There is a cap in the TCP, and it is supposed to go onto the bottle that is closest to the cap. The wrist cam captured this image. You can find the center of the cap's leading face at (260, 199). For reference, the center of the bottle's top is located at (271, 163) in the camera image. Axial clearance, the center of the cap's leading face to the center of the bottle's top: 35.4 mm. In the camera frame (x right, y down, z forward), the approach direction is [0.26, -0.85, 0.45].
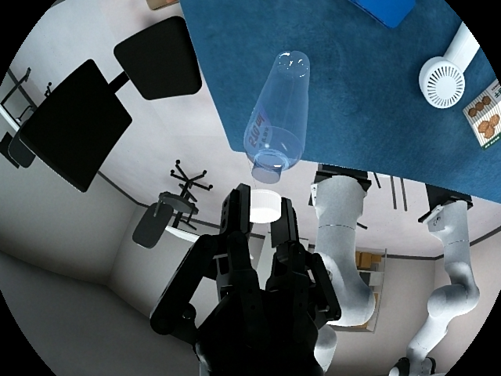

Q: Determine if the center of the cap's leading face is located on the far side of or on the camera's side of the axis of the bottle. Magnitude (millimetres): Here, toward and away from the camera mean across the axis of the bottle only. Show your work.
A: Leading end at (260, 199), bottle at (271, 163)
Gap along the axis ≈ 35.4 mm
Pushed straight on, it lands at (270, 163)
Its miss has a component of 0.2 px away from the camera
Scale that way ≈ 0.66 px/mm
Offset = 0.2 / 0.66 = 0.3 mm
Answer: far side, 0.3 mm

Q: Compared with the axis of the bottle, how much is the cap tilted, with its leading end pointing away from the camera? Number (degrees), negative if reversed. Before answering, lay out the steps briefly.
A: Leading end at (260, 199)
10 mm back along its center line: (260, 210)
If it were straight, that would be at (257, 210)
The difference has a component of 0.2 px towards the camera
At about 0.46 px/mm, that's 0.2 / 0.46 = 0.4 mm
Its tail end leans asin(0.4 / 10) = 2° that way, so its leading end points away from the camera
Answer: 2

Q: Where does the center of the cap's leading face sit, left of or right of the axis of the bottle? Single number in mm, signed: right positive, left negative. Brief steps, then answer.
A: Leading end at (260, 199), bottle at (271, 163)
Gap along the axis ≈ 35.4 mm
Pushed straight on, it lands at (270, 163)
Its miss has a component of 0.5 px left
Scale that way ≈ 1.13 px/mm
Offset = 0.5 / 1.13 = 0.4 mm
Answer: -0.4

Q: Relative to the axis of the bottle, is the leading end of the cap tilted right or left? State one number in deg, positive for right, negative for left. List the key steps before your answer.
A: Leading end at (260, 199)
10 mm back along its center line: (260, 210)
If it were straight, that would be at (257, 210)
The difference has a component of 2.8 px right
At about 1.3 px/mm, that's 2.8 / 1.3 = 2.2 mm
Its tail end leans asin(2.2 / 10) = 13° that way, so its leading end points left
Answer: -13
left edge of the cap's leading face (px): (240, 197)
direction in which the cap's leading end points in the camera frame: [0.05, -0.87, 0.50]
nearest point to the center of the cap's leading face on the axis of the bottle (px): (261, 199)
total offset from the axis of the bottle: 0.6 mm
